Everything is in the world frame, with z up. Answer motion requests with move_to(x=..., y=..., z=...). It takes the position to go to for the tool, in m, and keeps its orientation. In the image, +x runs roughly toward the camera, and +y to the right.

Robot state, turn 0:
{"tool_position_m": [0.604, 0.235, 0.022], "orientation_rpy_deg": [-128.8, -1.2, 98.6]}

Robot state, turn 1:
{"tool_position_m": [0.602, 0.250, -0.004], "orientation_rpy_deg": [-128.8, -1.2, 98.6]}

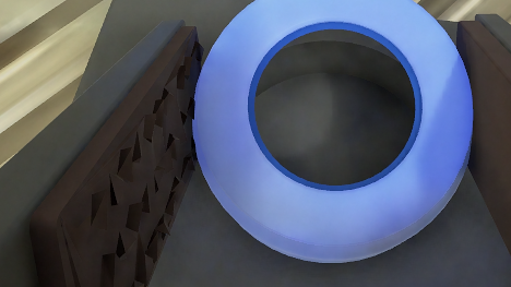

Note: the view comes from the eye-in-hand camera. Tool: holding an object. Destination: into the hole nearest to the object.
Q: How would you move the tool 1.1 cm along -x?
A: move_to(x=0.591, y=0.250, z=-0.004)
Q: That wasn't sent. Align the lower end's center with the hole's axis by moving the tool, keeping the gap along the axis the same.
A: move_to(x=0.599, y=0.249, z=-0.004)
